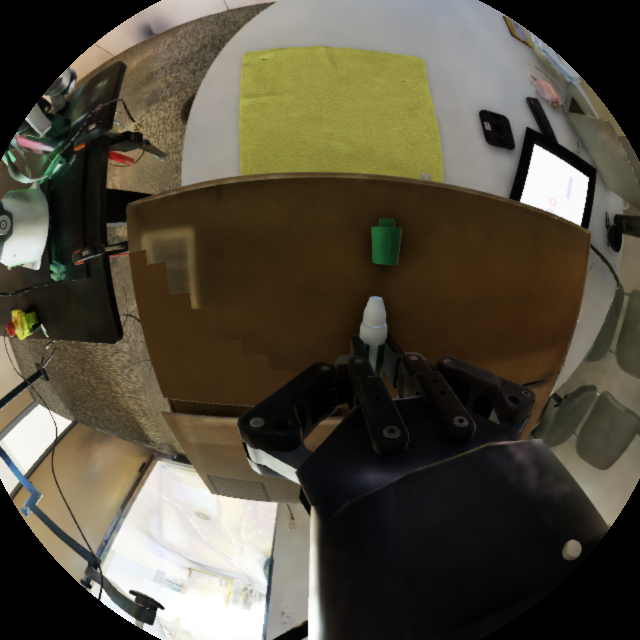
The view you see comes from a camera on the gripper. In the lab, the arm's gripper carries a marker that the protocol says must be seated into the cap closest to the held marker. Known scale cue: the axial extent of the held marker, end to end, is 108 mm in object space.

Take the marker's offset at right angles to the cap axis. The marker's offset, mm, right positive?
-4.3 mm
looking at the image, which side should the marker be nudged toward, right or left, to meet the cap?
right
